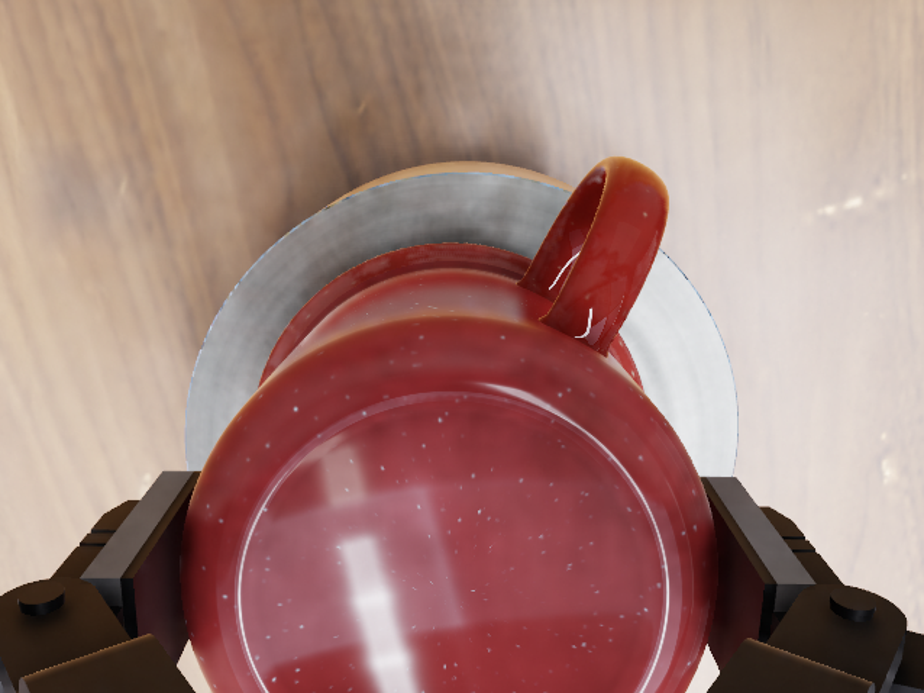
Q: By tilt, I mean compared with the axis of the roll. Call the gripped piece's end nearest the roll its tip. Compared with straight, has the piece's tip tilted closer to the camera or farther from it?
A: Farther from the camera.
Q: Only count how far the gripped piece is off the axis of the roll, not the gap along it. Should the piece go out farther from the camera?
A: Yes
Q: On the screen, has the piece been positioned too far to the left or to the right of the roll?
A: It has been positioned too far to the left.
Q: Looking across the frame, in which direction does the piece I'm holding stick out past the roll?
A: To the left.
